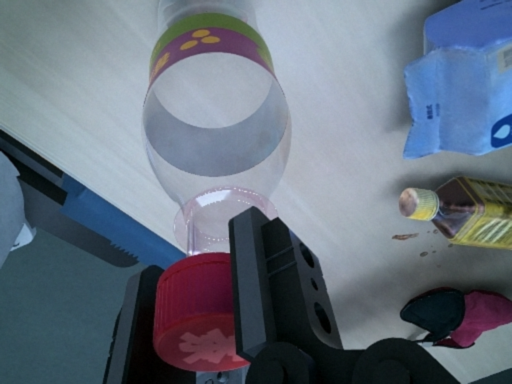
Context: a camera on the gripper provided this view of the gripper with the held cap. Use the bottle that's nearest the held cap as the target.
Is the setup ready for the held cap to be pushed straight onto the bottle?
Not yet. Shift the held cap 0.48 cm right and 0.29 cm farther from the camera. Then slide it straight on.
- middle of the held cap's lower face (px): (214, 287)
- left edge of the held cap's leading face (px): (157, 291)
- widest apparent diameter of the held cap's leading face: 113 px
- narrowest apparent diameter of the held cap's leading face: 65 px
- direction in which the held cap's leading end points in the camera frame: [-0.10, -0.67, 0.74]
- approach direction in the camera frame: [-0.12, -0.66, 0.74]
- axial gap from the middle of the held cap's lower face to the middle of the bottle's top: 0.84 cm
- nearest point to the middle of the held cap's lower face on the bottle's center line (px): (233, 292)
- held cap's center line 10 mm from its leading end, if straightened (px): (216, 322)
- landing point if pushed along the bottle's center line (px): (213, 262)
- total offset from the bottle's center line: 0.56 cm
